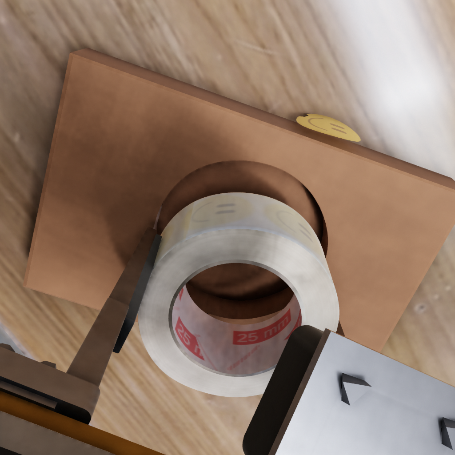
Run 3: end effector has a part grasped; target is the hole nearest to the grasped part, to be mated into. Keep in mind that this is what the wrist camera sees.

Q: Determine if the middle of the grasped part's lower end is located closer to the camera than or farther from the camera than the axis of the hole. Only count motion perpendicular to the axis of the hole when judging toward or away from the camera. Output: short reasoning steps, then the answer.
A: Leading end at (236, 273), hole at (237, 244)
Gap along the axis ≈ 14.1 mm
Pushed straight in, it lands at (238, 256)
Its miss has a component of 11.5 px farther from the camera
Scale that way ≈ 2.23 px/mm
Offset = 11.5 / 2.23 = 5.2 mm
So: Farther
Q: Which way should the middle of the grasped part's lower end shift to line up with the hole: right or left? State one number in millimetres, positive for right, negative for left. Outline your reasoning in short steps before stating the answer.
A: Leading end at (236, 273), hole at (237, 244)
Gap along the axis ≈ 14.1 mm
Pushed straight in, it lands at (238, 256)
Its miss has a component of 0.9 px right
Scale that way ≈ 2.48 px/mm
Offset = 0.9 / 2.48 = 0.4 mm
So: -0.4
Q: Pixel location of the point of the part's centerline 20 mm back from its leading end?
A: (235, 303)
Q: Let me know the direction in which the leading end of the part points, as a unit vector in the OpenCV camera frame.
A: [0.04, -0.43, 0.90]
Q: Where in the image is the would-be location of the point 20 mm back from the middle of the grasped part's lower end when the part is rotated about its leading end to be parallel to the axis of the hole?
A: (234, 301)
